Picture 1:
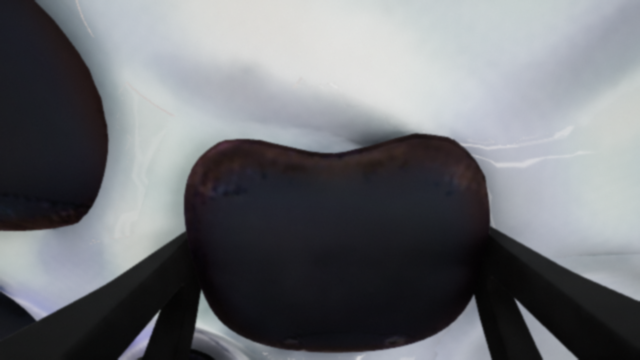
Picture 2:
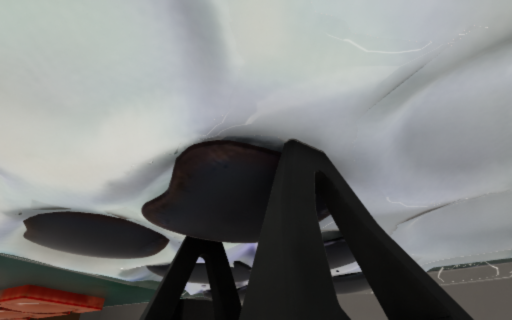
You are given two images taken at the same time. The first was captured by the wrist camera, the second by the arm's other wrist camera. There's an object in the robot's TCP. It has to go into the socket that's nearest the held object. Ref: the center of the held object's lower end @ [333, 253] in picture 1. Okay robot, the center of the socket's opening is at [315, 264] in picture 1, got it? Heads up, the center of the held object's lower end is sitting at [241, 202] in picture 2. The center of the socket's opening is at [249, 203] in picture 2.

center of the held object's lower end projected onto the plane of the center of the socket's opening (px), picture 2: [241, 194]
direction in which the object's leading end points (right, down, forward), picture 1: [0.03, -0.56, 0.83]
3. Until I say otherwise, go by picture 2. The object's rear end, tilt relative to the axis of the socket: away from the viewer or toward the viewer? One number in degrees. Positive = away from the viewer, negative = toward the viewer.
0
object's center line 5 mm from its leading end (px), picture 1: [333, 266]
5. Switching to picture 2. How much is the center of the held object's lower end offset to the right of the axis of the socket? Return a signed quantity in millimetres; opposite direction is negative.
-4
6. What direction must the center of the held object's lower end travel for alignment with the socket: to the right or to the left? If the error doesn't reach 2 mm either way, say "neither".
right
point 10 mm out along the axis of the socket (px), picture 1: [313, 290]
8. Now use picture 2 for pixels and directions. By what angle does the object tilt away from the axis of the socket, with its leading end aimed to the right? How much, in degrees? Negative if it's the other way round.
-2
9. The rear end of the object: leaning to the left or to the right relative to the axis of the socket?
right
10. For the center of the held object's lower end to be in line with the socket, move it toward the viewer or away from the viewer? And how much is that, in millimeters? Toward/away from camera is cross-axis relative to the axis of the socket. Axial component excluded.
away, 9 mm
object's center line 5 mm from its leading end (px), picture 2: [241, 213]
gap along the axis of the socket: 4 mm
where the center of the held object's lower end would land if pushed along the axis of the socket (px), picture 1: [334, 243]
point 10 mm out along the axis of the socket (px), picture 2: [250, 224]
